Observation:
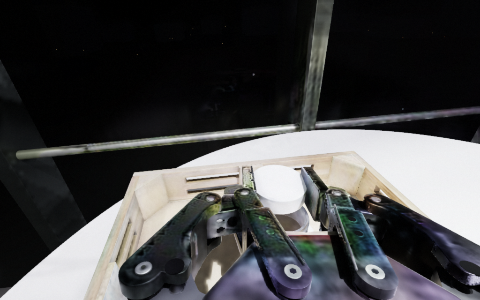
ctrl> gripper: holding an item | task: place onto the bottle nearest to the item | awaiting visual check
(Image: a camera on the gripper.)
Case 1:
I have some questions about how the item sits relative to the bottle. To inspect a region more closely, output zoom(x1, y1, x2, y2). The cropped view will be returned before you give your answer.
zoom(200, 150, 320, 270)
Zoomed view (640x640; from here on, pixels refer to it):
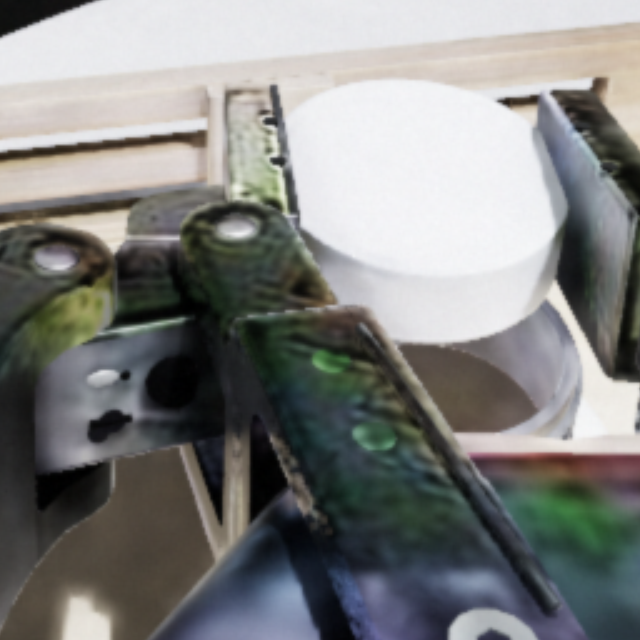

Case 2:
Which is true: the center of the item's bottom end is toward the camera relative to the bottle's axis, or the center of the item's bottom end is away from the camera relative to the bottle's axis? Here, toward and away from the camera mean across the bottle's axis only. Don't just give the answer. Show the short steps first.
Bottom at (407, 232), bottle at (443, 338)
Gap along the axis ≈ 11.0 mm
Pushed straight on, it lands at (402, 291)
Its miss has a component of 40.2 px away from the camera
Scale that way ≈ 5.3 px/mm
Offset = 40.2 / 5.3 = 7.6 mm
Answer: away

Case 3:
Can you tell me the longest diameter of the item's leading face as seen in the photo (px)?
300

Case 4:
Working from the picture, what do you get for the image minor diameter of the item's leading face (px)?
200

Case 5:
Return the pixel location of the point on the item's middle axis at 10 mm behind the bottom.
(415, 175)

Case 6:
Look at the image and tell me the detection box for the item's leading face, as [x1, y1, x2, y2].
[260, 140, 558, 345]

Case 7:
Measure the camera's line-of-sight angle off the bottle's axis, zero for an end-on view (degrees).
44

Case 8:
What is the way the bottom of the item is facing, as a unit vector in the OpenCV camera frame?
[-0.02, 0.85, 0.53]

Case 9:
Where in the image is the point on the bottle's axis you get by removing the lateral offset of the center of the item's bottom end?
(451, 278)

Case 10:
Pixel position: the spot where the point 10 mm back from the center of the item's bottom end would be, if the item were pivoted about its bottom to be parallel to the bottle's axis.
(413, 175)

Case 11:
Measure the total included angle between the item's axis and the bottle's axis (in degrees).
2
